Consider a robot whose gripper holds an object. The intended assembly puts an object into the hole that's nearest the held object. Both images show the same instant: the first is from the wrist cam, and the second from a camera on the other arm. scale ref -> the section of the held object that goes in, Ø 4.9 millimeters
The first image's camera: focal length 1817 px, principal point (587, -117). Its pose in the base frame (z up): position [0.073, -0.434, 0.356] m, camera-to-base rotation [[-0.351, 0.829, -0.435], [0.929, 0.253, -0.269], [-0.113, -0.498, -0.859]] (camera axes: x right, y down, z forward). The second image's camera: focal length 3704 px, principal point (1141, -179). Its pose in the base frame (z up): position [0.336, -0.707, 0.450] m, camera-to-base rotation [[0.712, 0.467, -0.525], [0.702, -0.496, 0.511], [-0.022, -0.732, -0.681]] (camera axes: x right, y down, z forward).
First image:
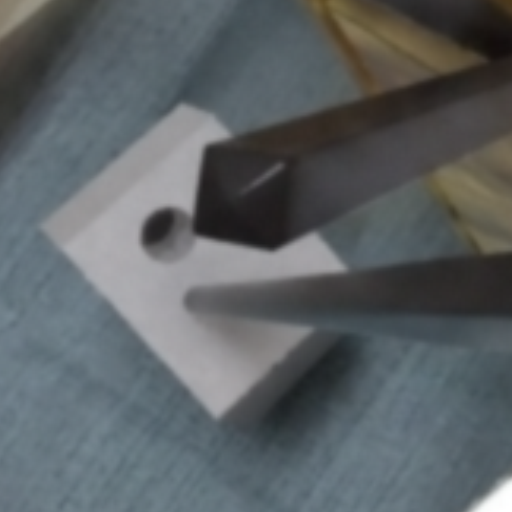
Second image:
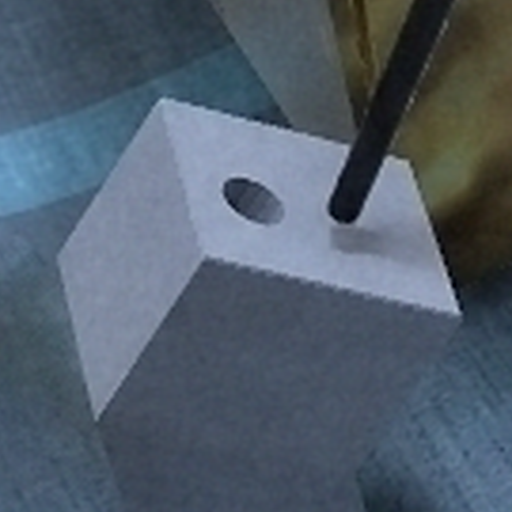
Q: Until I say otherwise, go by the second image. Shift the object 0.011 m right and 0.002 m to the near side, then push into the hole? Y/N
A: No. That move goes the wrong way. Tilt the object's back end 9° right, pivoting on its leading end. Shift the object 0.011 m left and 0.002 m to the near side. Then push it straight in.
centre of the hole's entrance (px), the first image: (169, 235)
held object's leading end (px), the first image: (196, 300)
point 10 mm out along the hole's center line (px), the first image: (180, 243)
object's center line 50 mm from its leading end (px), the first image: (259, 300)
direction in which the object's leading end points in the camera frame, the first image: [-0.37, 0.21, 0.91]
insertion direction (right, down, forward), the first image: [-0.39, 0.05, 0.92]
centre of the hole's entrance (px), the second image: (253, 201)
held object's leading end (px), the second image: (340, 216)
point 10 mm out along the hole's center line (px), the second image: (290, 146)
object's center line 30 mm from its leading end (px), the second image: (420, 33)
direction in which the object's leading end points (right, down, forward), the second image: [-0.42, 0.84, 0.35]
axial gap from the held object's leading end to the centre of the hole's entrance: 0.004 m
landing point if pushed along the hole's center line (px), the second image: (327, 236)
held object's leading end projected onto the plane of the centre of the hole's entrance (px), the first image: (191, 296)
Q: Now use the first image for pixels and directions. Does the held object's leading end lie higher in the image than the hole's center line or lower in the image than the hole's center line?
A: lower
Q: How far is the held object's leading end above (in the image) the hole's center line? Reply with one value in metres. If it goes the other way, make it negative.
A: -0.010
